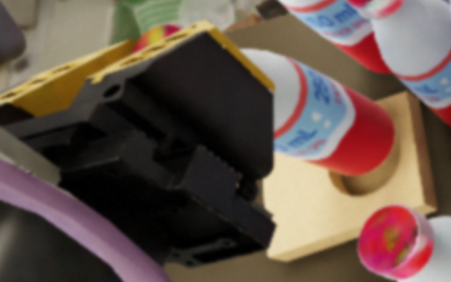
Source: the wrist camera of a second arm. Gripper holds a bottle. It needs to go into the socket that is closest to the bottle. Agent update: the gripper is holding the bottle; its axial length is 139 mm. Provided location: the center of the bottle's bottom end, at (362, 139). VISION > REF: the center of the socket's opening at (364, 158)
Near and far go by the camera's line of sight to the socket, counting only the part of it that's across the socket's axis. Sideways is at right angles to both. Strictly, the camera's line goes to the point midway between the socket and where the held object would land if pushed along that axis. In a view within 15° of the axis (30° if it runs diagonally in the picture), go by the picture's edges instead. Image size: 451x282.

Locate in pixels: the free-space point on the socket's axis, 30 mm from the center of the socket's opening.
(332, 142)
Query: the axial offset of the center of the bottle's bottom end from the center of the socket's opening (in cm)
0.44
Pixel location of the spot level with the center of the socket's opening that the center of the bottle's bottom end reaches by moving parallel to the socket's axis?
(366, 141)
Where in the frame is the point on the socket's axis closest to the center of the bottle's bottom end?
(359, 156)
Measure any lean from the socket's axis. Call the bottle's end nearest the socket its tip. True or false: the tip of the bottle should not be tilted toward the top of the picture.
True
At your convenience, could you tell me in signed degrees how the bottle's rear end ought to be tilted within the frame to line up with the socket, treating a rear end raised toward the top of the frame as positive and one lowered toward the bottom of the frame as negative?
+3°
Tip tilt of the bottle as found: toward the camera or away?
As found, the tip is tilted 3° away from the camera.
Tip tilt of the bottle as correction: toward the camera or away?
As correction, the tip should be tilted 3° toward the camera.
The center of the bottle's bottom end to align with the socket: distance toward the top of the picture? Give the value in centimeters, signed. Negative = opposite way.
-0.92
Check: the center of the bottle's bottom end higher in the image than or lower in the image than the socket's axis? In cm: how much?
0.92 cm higher
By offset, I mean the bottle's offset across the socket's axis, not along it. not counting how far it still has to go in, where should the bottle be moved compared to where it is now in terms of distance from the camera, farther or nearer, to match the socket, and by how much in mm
nearer, 5.0 mm
